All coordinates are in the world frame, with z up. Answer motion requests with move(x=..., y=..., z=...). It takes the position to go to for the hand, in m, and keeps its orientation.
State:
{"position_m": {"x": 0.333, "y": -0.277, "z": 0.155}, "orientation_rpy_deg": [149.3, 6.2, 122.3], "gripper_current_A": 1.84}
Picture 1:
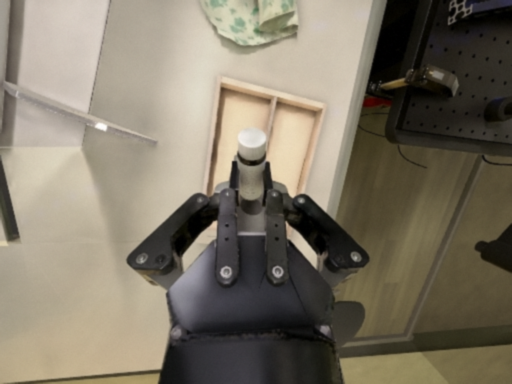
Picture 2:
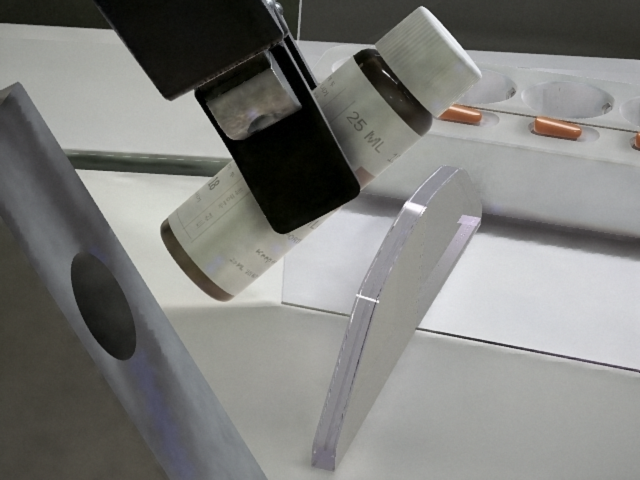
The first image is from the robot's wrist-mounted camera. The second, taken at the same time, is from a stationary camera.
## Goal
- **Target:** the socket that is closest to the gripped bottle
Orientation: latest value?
[149.3, 6.2, 122.3]
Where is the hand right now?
{"x": 0.333, "y": -0.277, "z": 0.155}
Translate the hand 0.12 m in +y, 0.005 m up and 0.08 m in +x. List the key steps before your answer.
Now at {"x": 0.333, "y": -0.277, "z": 0.155}
Move by {"x": 0.080, "y": 0.120, "z": 0.005}
x: 0.333 + 0.080 = 0.413
y: -0.277 + 0.120 = -0.157
z: 0.155 + 0.005 = 0.160
So: move(x=0.413, y=-0.157, z=0.160)
